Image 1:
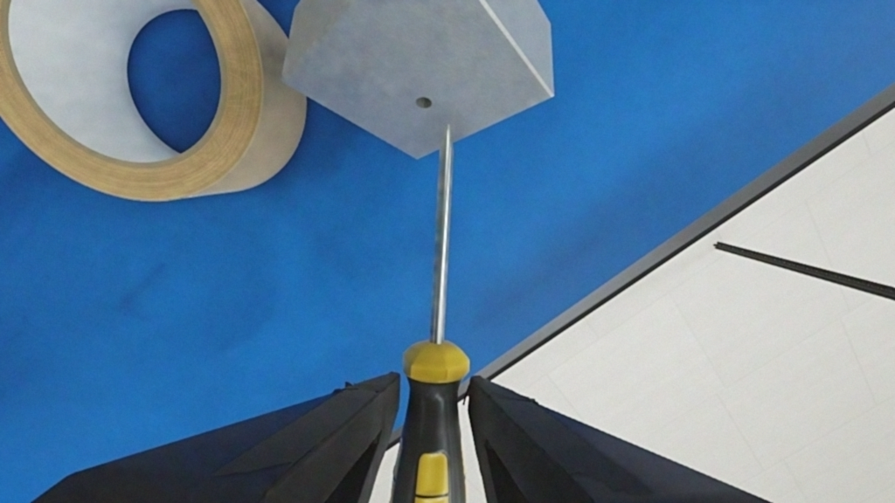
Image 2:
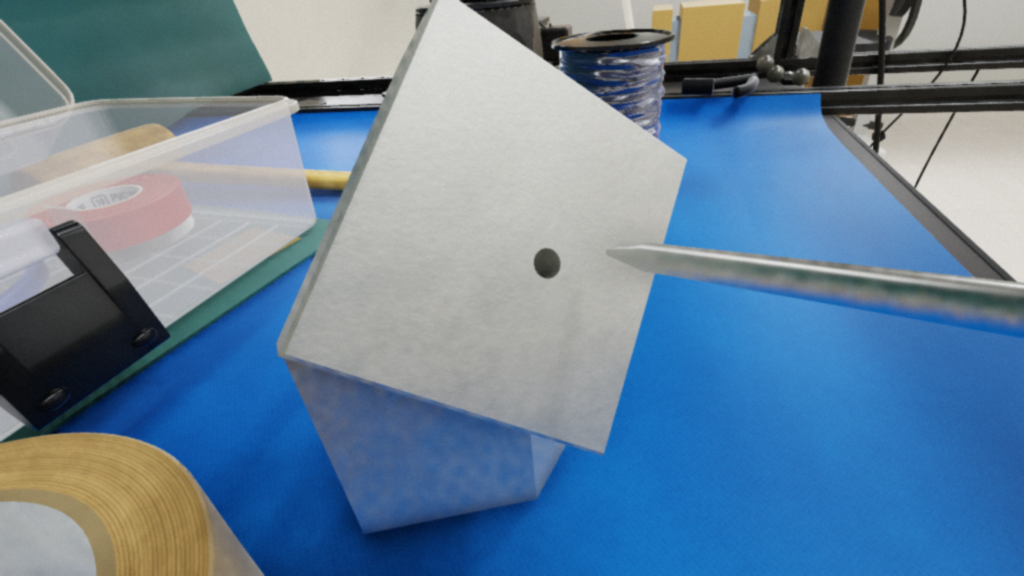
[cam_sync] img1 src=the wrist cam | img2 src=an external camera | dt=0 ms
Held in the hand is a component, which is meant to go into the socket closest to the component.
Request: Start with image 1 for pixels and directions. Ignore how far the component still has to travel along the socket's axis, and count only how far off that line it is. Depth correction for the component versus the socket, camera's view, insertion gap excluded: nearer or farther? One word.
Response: nearer
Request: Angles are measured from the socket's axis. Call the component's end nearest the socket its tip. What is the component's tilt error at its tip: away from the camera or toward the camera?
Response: The tip is off by 12.2° toward the camera.
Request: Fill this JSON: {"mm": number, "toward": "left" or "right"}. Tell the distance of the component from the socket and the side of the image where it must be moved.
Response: {"mm": 9, "toward": "left"}
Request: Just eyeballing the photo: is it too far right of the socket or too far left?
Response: It's too far right.
